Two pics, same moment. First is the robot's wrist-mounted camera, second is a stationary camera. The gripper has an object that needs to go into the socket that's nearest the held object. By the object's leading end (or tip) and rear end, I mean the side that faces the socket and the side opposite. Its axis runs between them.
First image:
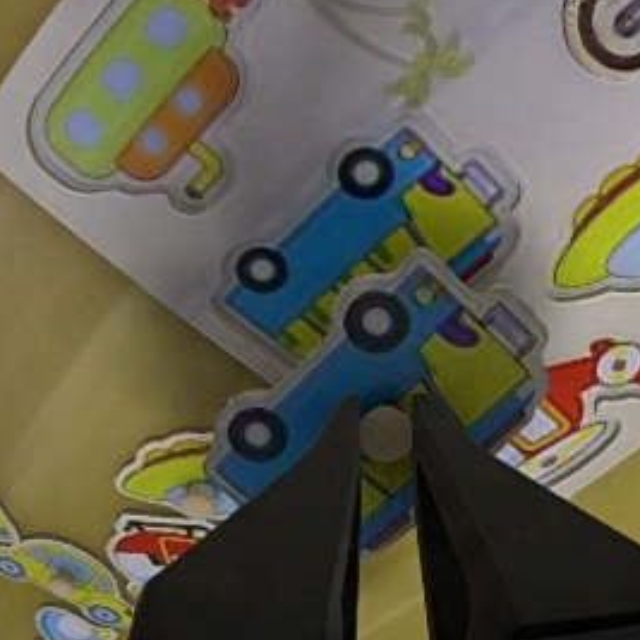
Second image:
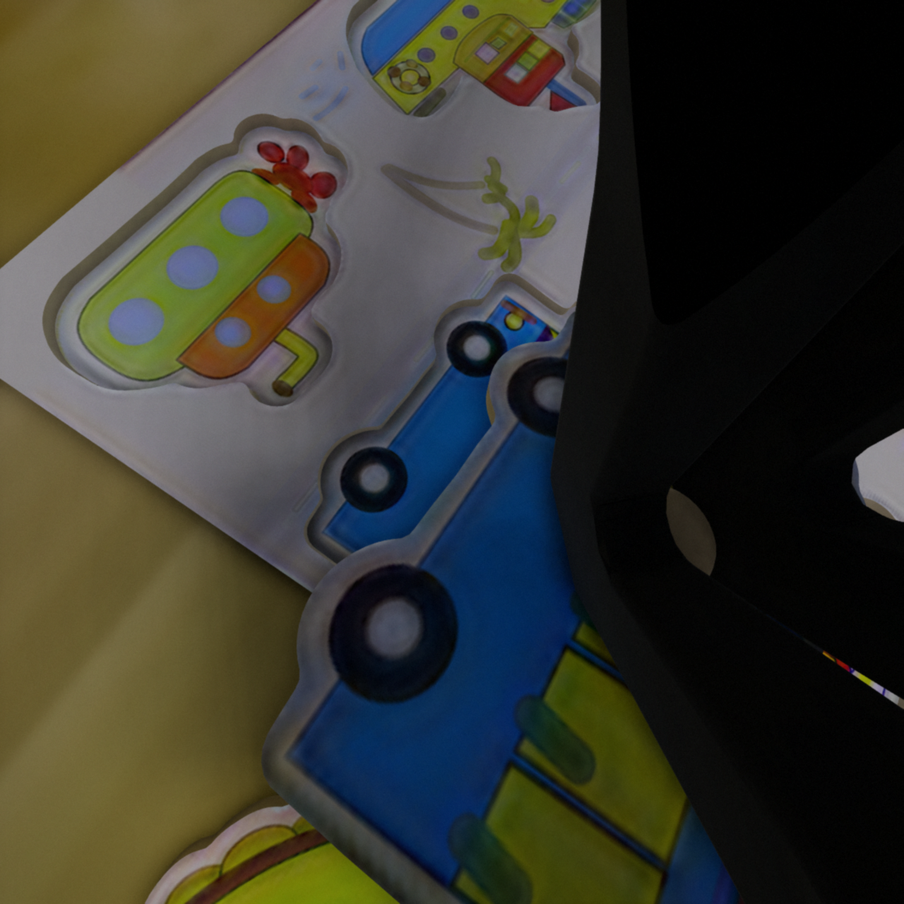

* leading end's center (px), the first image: (381, 411)
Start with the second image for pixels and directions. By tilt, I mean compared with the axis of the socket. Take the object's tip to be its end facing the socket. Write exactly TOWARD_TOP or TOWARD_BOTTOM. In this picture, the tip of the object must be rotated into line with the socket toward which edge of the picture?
TOWARD_TOP
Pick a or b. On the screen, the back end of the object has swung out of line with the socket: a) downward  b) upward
b
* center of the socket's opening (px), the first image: (370, 260)
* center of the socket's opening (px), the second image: (504, 437)
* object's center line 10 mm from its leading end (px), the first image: (384, 430)
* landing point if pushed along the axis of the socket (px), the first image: (374, 335)
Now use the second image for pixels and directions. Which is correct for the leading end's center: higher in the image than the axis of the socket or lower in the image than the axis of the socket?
lower
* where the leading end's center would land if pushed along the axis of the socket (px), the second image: (530, 542)
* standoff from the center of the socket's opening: 32.3 mm
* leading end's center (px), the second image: (608, 549)
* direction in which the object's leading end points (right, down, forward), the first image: [-0.04, -0.21, 0.98]
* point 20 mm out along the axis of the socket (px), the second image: (534, 411)
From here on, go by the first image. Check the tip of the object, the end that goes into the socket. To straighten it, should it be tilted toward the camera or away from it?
Toward the camera
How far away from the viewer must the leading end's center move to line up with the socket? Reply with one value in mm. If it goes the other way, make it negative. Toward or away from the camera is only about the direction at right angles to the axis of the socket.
-22.0
